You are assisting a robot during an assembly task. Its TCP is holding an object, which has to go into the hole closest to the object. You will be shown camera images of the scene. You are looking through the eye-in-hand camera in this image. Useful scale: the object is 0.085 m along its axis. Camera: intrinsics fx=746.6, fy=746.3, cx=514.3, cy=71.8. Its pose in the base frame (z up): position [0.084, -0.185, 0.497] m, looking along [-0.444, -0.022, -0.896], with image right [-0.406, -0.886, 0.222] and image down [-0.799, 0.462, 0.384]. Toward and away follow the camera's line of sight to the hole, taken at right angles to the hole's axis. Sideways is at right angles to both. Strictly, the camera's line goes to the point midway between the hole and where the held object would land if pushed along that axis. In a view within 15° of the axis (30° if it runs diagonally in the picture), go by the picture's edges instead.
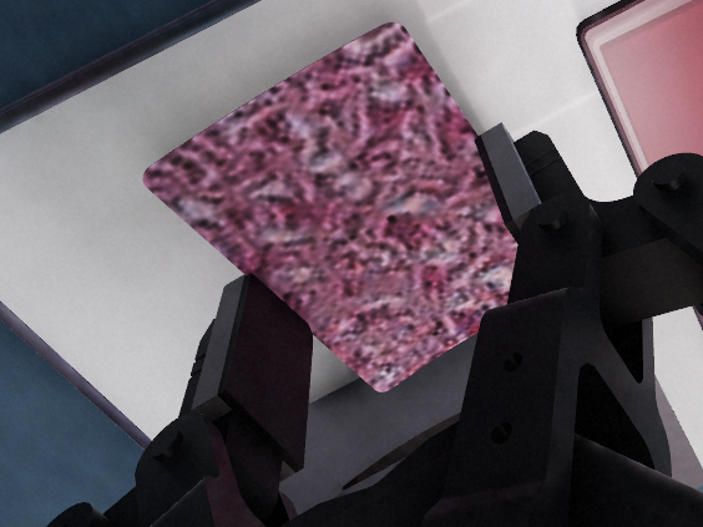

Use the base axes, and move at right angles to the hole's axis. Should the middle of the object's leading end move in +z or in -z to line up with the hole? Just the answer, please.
+z

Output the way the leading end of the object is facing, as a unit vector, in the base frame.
[-0.99, -0.06, -0.13]

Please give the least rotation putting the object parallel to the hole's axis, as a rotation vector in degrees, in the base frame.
[0, 7, -3]

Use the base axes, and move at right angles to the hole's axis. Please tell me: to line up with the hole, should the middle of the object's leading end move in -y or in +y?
+y

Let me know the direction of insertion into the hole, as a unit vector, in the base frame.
[-1.00, 0.00, 0.00]

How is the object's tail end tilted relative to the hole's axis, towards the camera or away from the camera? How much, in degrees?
Towards, 6°

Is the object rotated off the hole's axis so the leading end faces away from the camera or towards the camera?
Away

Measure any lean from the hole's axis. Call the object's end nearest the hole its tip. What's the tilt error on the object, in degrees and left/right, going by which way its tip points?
6° right
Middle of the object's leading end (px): [478, 335]
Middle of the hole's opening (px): [445, 427]
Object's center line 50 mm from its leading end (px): [369, 211]
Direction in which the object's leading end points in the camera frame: [0.43, 0.71, 0.56]
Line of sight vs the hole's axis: 45°
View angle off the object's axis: 42°
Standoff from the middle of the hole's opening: 15.6 mm
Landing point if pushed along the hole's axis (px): [504, 375]
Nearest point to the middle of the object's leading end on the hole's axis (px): [415, 389]
